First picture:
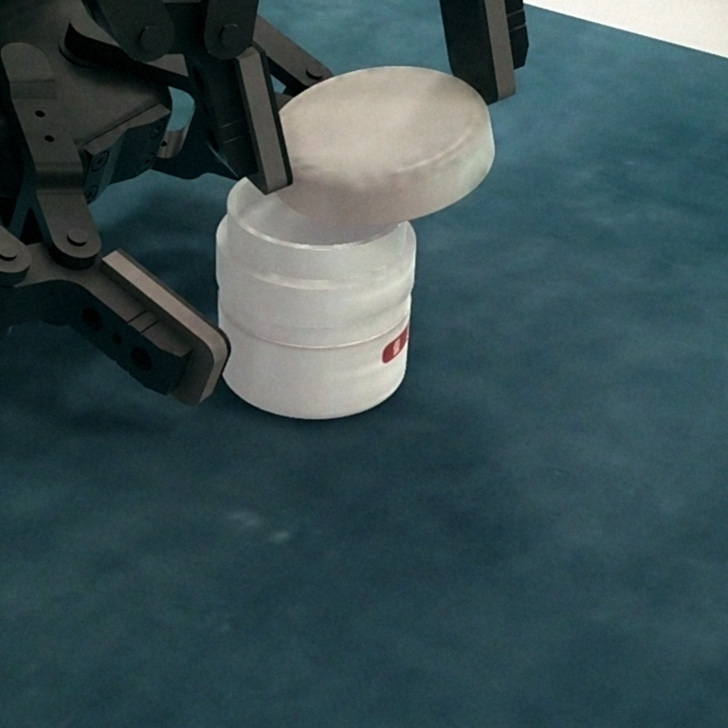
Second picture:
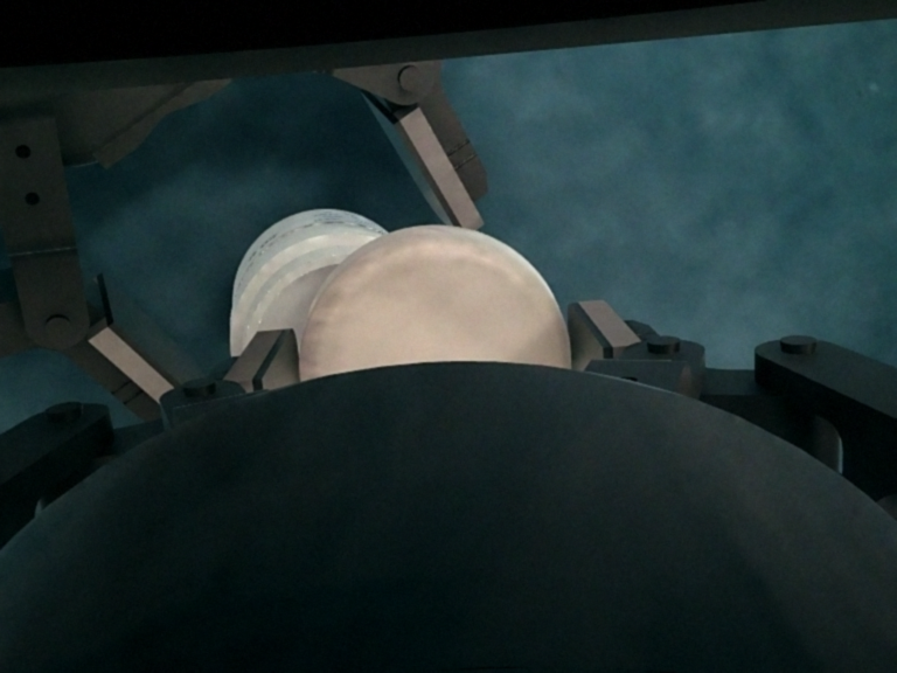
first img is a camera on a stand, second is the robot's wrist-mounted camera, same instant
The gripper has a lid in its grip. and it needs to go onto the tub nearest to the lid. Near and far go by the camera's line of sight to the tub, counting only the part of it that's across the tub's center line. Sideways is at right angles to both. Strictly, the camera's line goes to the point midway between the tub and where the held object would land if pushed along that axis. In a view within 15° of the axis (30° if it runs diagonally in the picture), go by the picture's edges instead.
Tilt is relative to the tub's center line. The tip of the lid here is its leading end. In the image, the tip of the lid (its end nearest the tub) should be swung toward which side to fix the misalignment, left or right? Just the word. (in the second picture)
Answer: left
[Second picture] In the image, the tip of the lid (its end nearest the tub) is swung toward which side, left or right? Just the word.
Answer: right
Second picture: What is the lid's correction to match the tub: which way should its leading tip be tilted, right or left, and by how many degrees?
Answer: Left, 10 degrees
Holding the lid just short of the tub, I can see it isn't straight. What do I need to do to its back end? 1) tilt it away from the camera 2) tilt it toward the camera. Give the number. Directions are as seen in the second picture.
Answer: 1
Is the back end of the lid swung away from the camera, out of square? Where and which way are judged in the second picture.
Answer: No
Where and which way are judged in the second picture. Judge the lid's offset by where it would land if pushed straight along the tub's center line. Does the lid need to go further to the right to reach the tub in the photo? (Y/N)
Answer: N
